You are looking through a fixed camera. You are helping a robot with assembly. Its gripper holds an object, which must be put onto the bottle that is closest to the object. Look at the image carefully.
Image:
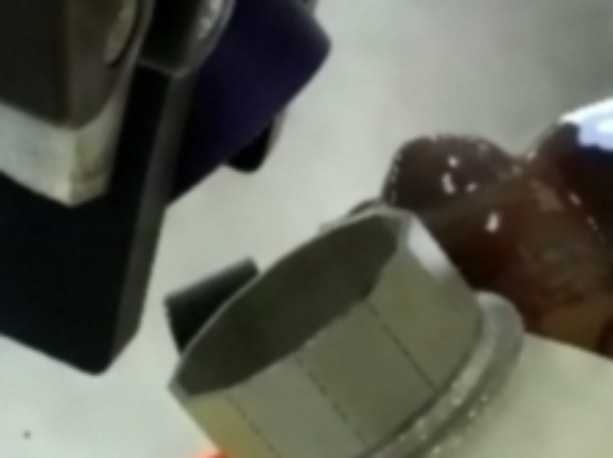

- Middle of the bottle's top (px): [284, 302]
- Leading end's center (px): [184, 155]
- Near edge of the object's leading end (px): [206, 180]
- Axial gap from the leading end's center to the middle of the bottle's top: 21.2 mm
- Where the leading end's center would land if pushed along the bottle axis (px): [297, 295]
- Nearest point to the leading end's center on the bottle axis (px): [172, 163]

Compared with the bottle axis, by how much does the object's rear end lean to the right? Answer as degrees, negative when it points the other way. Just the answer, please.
1.6

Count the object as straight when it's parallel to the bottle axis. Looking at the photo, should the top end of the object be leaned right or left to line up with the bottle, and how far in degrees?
Left, 1.6°
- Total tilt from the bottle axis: 1.7°
